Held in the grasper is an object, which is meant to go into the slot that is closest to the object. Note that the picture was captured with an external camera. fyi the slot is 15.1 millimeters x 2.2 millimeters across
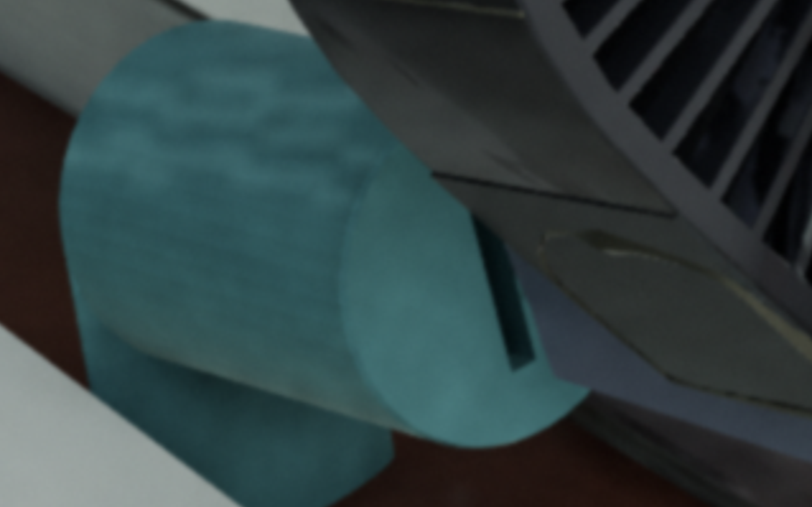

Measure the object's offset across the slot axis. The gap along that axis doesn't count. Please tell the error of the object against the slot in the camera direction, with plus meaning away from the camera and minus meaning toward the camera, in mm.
-7.7 mm
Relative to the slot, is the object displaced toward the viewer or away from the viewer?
Toward the viewer
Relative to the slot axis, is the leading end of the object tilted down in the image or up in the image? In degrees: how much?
Up, 1.7 deg
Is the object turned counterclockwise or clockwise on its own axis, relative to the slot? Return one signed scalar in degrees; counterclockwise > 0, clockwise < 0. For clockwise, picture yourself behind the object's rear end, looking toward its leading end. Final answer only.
8.0
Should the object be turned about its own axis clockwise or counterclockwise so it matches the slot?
Clockwise
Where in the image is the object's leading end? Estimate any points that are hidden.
(526, 284)
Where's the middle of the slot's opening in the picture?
(498, 267)
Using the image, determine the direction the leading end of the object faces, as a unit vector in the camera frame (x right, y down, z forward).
[-0.61, -0.22, 0.76]
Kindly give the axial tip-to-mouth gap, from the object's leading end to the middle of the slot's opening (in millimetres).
13.7 mm
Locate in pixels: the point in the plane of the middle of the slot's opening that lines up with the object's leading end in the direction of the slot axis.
(408, 253)
